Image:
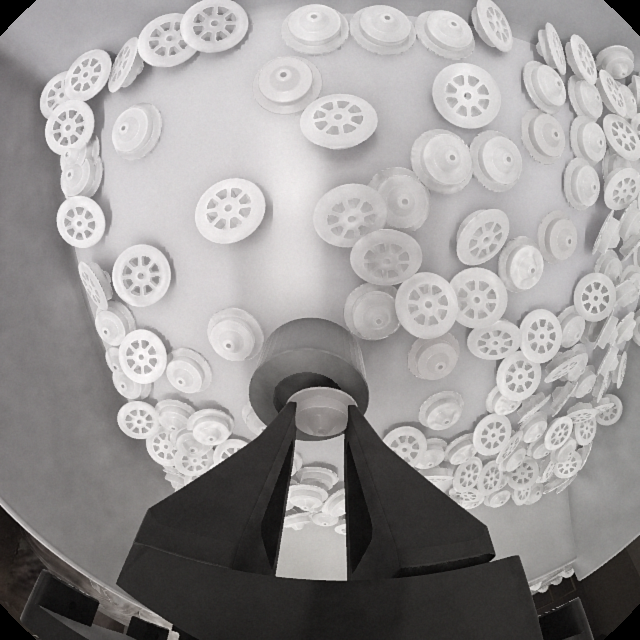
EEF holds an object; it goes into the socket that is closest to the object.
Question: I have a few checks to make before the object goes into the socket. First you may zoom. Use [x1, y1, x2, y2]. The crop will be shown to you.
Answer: [240, 320, 390, 470]
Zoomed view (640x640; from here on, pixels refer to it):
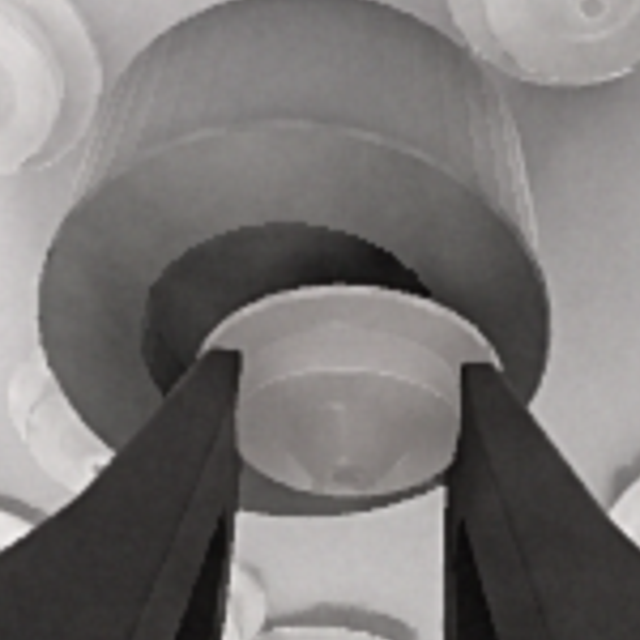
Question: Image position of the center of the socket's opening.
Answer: (291, 348)
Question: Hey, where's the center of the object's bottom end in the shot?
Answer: (349, 374)
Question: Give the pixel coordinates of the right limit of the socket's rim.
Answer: (445, 356)
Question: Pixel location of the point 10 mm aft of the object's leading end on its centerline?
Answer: (345, 463)
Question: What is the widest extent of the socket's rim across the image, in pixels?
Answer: 306 px
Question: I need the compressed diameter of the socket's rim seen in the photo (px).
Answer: 230 px
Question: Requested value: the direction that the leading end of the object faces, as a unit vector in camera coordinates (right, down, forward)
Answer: [0.04, -0.60, 0.80]
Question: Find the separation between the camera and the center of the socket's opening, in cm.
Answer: 12.2 cm
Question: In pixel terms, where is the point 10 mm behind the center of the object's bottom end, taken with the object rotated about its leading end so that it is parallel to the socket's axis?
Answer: (347, 448)
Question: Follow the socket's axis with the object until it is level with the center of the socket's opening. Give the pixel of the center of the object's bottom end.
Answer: (350, 348)
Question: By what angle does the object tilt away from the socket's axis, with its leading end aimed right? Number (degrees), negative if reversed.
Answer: 0
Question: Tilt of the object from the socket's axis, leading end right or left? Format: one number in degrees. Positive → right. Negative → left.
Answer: 0
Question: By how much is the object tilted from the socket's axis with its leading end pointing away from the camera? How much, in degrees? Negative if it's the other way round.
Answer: -12
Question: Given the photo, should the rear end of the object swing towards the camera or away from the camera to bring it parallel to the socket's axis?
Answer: Towards
